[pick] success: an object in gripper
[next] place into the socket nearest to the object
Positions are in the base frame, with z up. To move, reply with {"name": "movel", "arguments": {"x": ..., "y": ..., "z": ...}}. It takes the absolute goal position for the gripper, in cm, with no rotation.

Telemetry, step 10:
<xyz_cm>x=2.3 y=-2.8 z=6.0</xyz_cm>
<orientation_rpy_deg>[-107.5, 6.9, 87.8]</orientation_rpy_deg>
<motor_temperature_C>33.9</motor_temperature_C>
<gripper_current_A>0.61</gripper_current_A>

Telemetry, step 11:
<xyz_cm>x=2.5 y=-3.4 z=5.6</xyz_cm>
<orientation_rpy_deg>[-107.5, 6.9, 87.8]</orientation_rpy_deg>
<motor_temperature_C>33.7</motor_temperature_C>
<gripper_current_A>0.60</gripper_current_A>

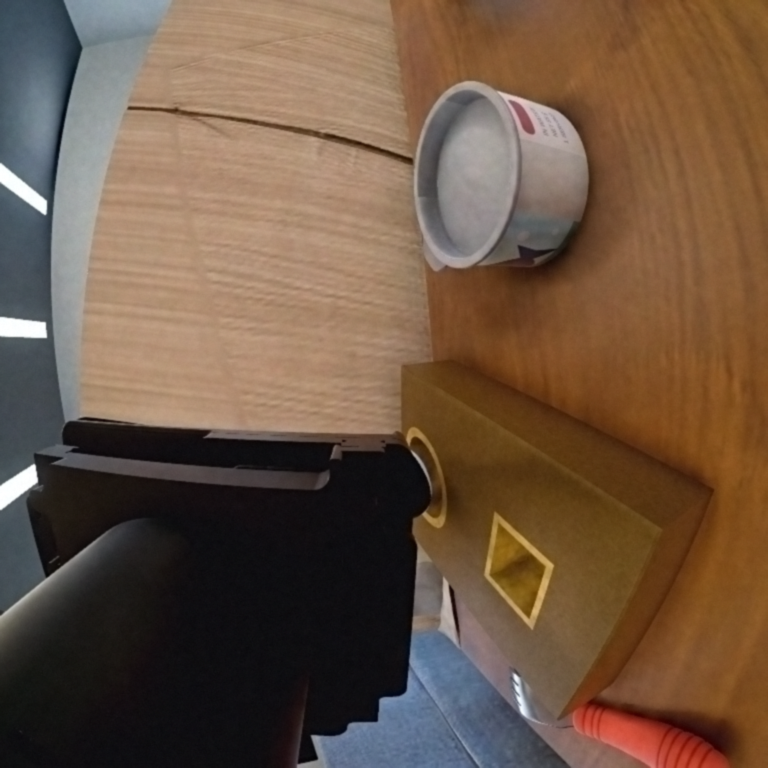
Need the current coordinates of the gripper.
x=2.5 y=-3.4 z=5.6
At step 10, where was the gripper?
x=2.3 y=-2.8 z=6.0
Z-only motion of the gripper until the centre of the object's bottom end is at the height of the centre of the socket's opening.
{"name": "movel", "arguments": {"x": 2.5, "y": -3.4, "z": 4.9}}
